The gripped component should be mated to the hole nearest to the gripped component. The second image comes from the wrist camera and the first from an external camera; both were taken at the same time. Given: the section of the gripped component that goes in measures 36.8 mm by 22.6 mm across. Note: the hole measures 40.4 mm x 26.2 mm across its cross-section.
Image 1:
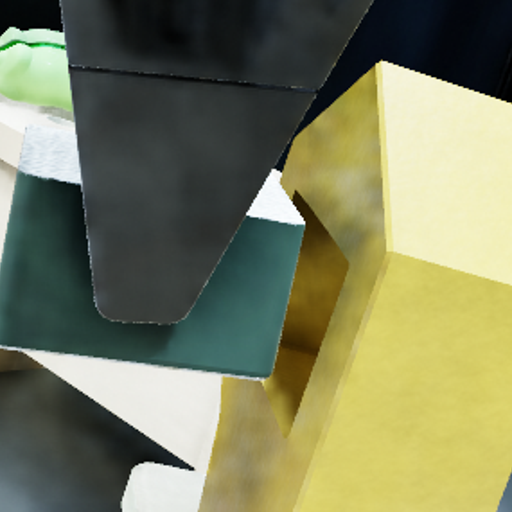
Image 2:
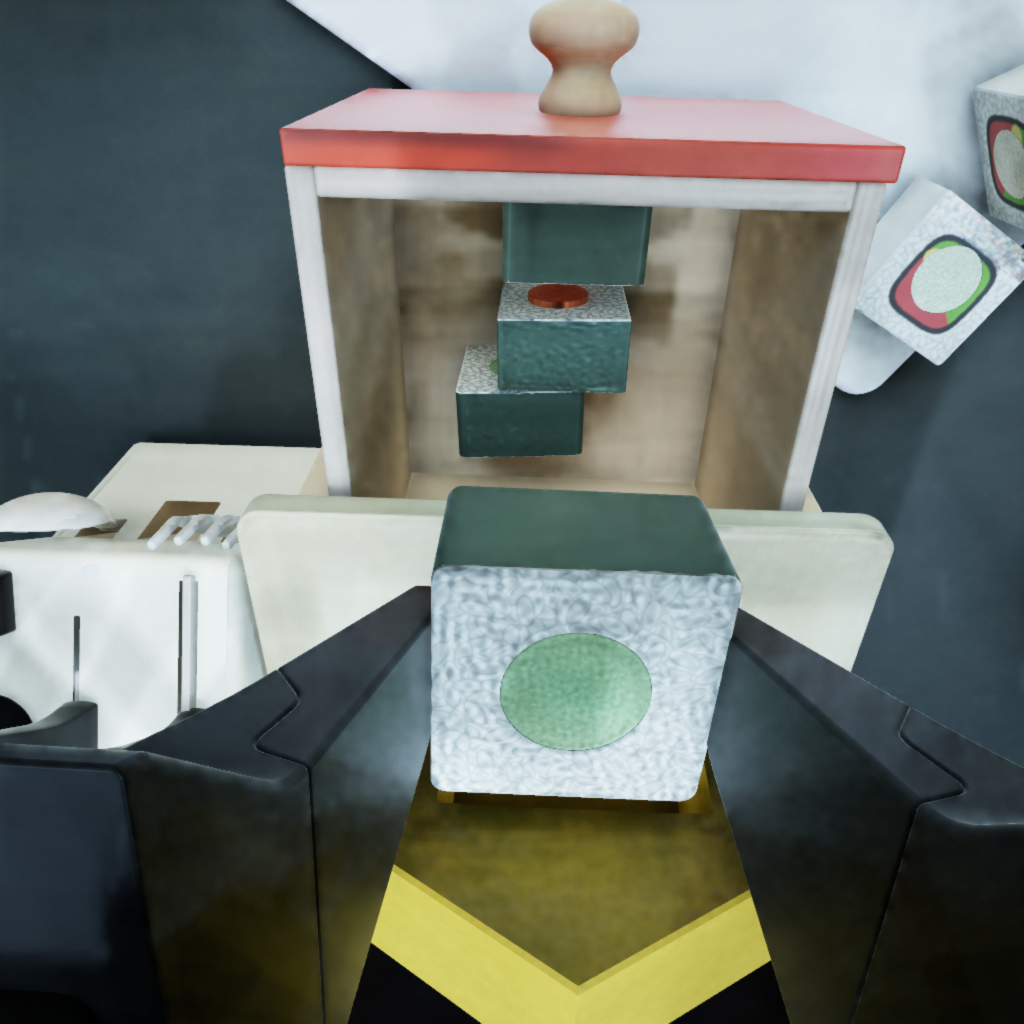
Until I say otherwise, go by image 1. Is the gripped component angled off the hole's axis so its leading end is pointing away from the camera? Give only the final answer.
No
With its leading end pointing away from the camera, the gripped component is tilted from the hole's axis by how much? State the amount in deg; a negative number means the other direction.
-3
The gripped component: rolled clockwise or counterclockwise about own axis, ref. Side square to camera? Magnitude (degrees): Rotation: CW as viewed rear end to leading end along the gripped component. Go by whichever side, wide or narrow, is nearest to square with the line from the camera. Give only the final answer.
14 deg clockwise
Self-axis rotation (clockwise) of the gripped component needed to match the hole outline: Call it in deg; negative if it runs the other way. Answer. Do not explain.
2
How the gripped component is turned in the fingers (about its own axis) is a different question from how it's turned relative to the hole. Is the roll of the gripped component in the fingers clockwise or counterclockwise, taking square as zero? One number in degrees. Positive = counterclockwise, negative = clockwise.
1
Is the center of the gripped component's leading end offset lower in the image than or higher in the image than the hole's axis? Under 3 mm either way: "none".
Higher
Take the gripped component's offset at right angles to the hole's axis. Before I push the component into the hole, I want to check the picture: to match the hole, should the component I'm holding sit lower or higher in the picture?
lower
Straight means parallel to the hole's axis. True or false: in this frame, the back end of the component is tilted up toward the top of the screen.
False
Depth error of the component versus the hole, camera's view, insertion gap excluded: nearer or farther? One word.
nearer
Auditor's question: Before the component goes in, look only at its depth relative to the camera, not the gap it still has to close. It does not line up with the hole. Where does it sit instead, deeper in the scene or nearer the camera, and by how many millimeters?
Nearer the camera, 4 mm
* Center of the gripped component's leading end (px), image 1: (273, 268)
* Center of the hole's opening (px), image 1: (291, 304)
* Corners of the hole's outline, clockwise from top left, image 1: (296, 186), (350, 263), (285, 444), (243, 336)
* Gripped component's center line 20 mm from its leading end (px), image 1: (133, 245)
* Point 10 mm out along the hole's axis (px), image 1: (226, 287)
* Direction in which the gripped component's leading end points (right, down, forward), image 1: [0.95, 0.18, 0.27]
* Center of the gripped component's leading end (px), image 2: (560, 742)
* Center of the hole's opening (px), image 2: (572, 737)
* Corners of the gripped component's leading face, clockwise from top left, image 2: (447, 689), (667, 698), (693, 803), (432, 793)
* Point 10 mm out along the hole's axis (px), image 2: (576, 693)
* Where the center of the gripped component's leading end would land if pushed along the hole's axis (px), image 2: (558, 763)
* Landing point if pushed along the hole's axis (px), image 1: (305, 276)
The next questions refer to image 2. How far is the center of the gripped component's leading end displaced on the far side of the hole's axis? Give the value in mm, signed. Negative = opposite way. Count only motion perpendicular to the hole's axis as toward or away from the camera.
-5
